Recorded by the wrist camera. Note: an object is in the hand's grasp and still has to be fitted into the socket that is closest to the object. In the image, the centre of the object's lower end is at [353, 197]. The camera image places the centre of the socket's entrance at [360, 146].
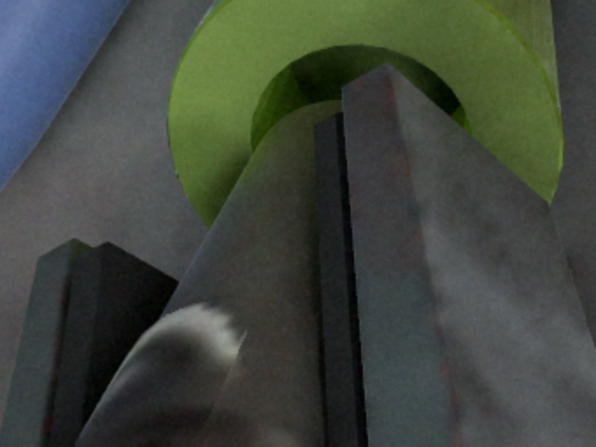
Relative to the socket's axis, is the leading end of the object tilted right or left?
right
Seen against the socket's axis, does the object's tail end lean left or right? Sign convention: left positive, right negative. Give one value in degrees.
4
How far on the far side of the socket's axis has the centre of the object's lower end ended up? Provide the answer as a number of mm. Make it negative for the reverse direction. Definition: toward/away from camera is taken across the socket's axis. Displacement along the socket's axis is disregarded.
3.2
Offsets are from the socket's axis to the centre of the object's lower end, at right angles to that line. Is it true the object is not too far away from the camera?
No
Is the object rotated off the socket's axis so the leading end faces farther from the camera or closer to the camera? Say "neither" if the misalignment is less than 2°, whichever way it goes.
neither
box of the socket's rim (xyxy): [250, 44, 473, 240]
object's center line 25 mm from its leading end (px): [282, 384]
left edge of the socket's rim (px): [250, 119]
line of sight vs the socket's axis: 32°
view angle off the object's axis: 34°
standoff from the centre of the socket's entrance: 3.9 mm
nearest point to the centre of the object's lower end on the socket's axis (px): [355, 168]
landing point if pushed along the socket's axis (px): [358, 174]
